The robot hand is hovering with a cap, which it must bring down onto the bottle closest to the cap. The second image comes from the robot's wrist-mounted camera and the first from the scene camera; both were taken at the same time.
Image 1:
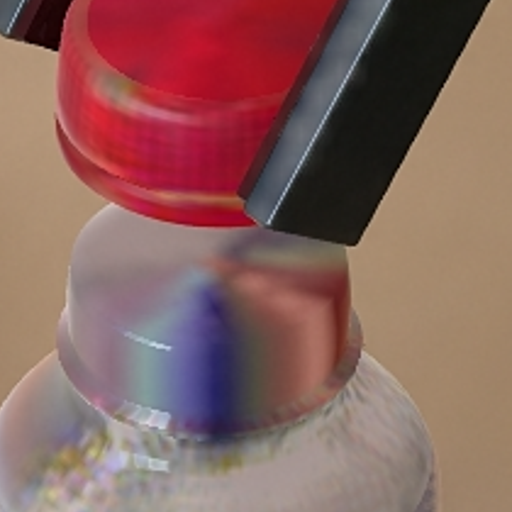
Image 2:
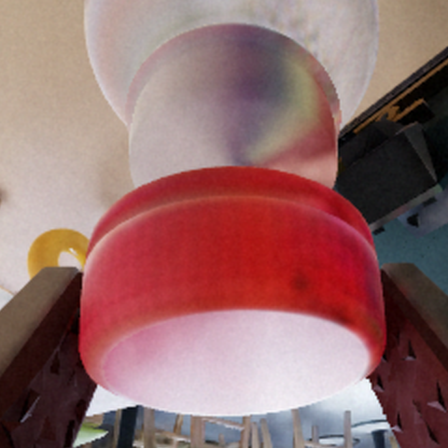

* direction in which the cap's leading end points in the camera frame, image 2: [-0.06, -0.84, 0.53]
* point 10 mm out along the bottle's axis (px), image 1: [209, 197]
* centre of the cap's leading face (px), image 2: [234, 265]
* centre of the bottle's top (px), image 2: [234, 178]
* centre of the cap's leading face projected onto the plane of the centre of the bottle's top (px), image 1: [217, 254]
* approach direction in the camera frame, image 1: [0.02, 0.82, 0.58]
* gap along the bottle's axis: 20 mm

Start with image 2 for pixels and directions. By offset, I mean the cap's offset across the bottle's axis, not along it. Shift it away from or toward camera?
Away

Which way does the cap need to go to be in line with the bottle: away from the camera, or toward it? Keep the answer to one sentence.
It needs to go away from the camera.
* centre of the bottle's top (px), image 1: [209, 259]
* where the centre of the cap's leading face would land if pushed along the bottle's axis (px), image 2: [234, 172]

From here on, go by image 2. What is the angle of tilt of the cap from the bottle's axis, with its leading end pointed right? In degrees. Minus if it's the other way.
-1
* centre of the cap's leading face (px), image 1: [217, 131]
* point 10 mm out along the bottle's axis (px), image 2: [234, 222]
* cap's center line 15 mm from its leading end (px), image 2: [236, 358]
